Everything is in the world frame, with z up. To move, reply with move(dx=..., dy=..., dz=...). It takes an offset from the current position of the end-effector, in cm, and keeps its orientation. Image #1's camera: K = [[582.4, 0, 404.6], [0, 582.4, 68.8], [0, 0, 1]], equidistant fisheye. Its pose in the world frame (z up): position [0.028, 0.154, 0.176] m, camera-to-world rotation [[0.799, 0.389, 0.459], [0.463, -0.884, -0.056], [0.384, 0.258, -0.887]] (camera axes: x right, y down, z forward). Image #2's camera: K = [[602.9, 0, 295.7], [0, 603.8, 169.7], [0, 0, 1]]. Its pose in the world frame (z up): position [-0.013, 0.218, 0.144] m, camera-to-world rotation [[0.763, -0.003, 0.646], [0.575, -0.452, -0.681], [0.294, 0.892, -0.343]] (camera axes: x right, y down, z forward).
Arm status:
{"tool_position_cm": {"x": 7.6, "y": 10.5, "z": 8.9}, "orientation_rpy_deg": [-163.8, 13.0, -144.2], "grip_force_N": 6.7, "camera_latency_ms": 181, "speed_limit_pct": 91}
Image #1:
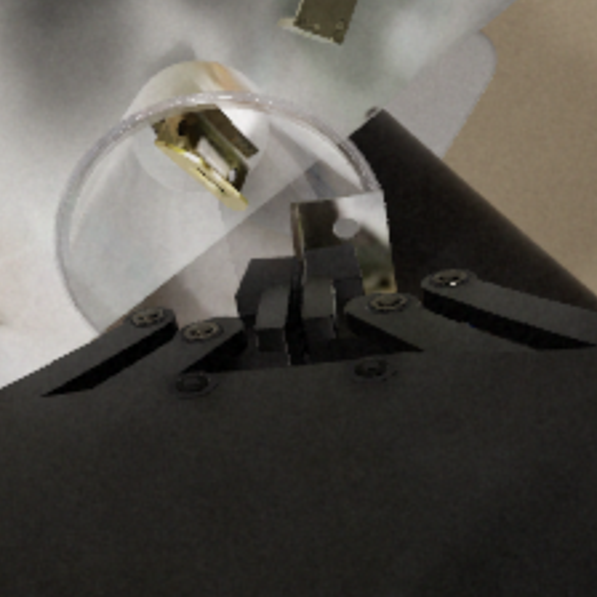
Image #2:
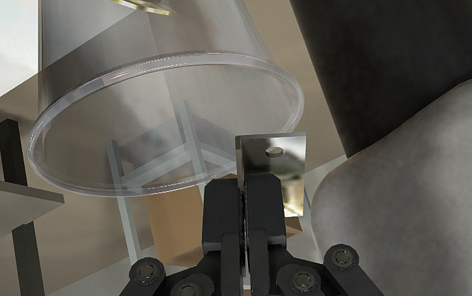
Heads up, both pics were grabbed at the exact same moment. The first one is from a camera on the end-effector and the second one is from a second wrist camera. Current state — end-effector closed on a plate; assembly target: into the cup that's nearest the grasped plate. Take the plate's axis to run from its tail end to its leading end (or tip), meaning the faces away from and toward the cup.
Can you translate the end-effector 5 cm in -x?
move(dx=-5.0, dy=0.0, dz=0.0)
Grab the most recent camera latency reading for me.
181 ms
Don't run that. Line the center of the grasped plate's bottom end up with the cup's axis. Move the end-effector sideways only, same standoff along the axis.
move(dx=-2.0, dy=-0.9, dz=0.0)
